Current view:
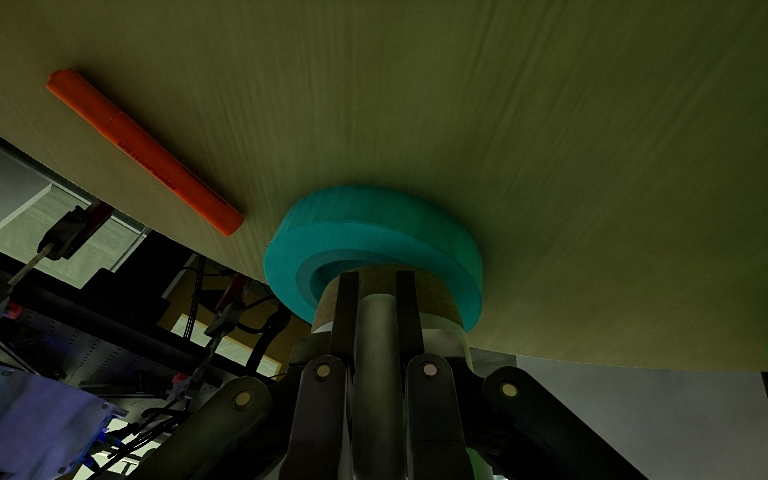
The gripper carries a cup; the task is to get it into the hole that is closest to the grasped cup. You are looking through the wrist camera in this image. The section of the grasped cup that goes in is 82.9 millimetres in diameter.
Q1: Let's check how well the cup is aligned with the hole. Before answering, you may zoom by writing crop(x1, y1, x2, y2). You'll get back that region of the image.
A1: crop(260, 100, 640, 480)
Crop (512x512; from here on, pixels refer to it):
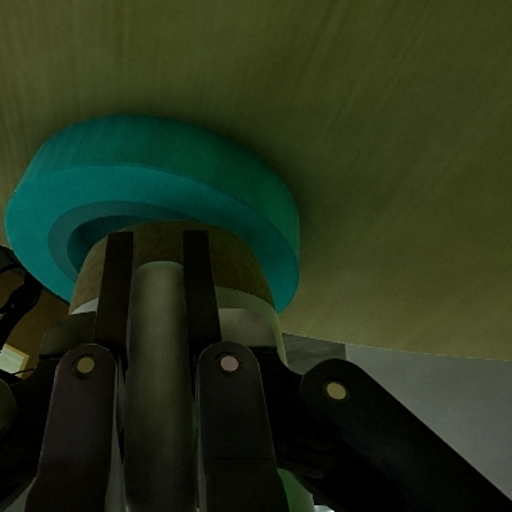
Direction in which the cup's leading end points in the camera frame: [-0.03, -0.80, 0.60]
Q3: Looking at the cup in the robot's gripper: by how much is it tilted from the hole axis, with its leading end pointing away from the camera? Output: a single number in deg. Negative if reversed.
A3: -3
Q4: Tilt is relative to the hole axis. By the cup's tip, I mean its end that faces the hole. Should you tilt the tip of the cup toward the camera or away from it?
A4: away
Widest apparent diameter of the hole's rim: 167 px
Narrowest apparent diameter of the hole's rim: 87 px
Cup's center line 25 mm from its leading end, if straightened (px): (158, 313)
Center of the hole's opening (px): (146, 268)
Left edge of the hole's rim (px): (66, 248)
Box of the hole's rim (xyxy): [67, 215, 229, 309]
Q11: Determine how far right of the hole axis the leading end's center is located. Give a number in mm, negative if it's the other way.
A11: 10
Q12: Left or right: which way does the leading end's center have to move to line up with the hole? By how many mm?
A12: 10 mm left
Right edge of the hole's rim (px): (227, 288)
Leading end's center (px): (169, 263)
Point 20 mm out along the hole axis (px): (137, 303)
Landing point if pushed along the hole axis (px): (173, 245)
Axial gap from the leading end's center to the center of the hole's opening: 10 mm
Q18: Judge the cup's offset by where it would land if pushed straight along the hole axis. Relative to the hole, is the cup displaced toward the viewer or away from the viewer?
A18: Toward the viewer
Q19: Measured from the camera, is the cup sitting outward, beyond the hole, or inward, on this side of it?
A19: Inward
